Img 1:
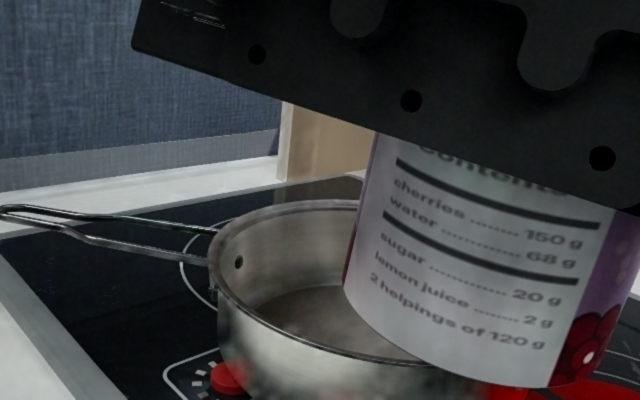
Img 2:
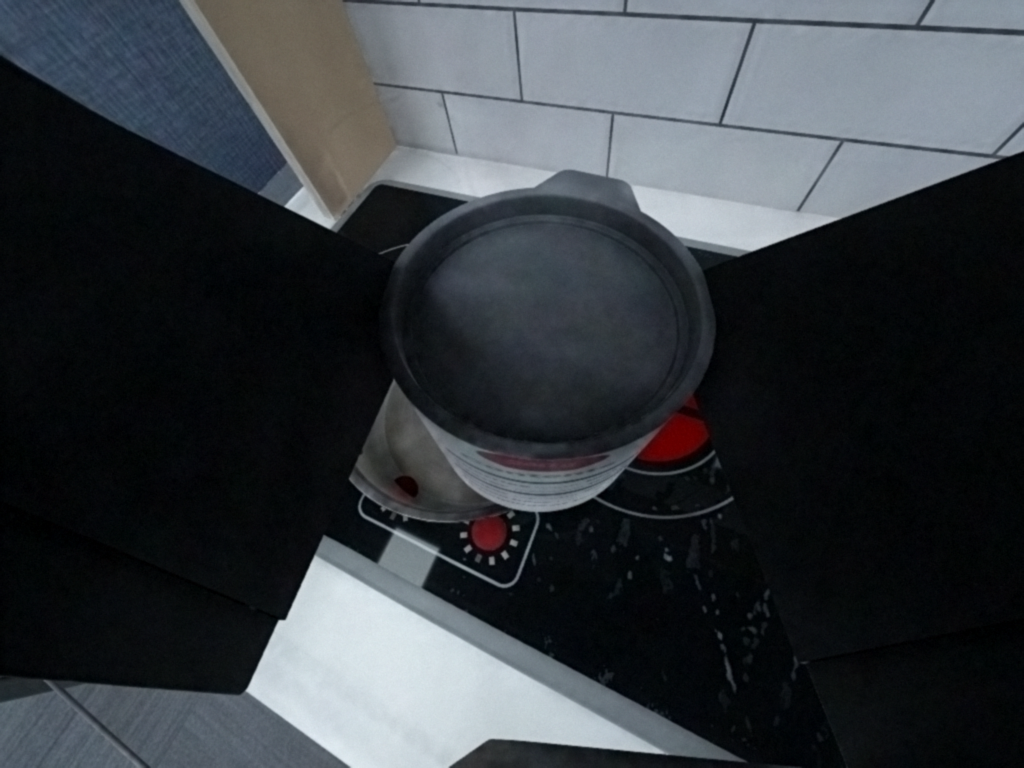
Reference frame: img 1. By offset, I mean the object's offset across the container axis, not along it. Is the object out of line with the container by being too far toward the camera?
Yes
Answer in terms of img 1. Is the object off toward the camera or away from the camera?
toward the camera
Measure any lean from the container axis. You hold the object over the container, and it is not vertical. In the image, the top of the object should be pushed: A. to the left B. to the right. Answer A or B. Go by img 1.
A
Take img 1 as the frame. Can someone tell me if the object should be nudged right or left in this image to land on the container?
It should be nudged left.
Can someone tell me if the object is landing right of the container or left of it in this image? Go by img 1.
It's landing right of it.
